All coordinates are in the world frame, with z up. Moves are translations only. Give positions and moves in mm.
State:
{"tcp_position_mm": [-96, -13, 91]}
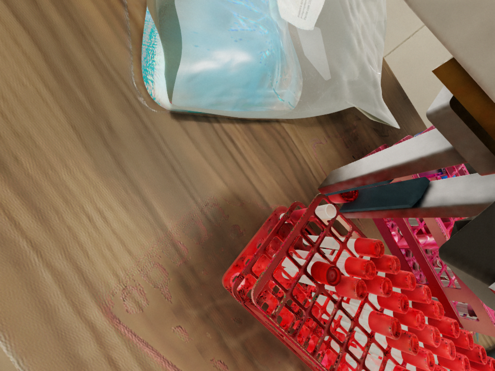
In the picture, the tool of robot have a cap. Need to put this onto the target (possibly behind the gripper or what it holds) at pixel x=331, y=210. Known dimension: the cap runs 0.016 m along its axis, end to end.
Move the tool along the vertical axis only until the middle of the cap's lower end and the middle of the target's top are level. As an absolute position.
[-96, -13, 83]
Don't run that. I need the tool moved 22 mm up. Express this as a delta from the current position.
[0, 0, 22]
